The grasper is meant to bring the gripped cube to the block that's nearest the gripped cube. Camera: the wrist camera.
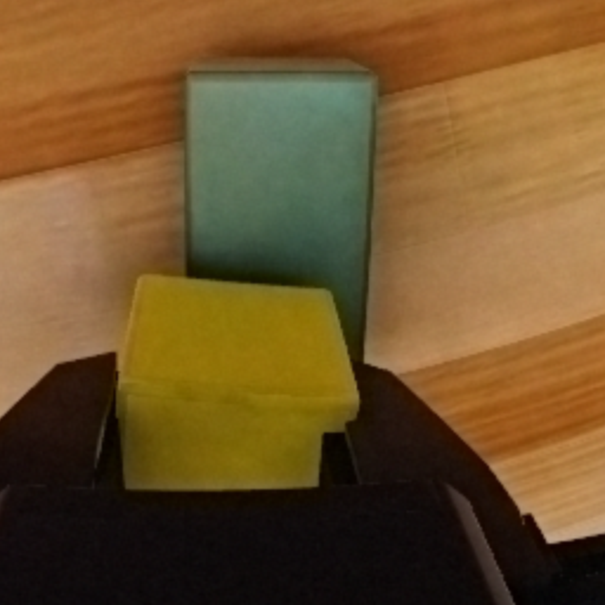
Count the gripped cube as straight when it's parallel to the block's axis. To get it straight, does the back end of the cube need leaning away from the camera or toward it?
Toward the camera
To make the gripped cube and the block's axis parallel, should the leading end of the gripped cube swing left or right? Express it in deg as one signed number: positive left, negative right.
0
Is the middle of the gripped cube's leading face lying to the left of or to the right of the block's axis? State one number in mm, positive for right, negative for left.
-9.5
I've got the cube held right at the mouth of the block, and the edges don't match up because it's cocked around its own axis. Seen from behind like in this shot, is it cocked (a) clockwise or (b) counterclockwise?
a
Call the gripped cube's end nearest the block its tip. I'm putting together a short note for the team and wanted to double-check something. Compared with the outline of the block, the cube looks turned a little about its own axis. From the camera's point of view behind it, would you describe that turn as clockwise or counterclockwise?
Clockwise
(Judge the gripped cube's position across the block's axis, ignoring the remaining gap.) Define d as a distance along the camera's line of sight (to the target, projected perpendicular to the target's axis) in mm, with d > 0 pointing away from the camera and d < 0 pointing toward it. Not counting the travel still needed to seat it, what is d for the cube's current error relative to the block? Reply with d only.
13.7
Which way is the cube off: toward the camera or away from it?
Away from the camera, 13.7 mm.
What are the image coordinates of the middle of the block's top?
(279, 265)
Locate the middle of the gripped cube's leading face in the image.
(225, 359)
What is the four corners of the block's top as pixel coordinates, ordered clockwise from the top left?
(182, 71), (380, 72), (360, 426), (186, 428)
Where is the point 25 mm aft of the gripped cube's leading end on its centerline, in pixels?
(226, 465)
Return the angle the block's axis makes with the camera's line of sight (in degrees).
20 deg
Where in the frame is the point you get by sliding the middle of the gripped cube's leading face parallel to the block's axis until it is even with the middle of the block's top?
(225, 347)
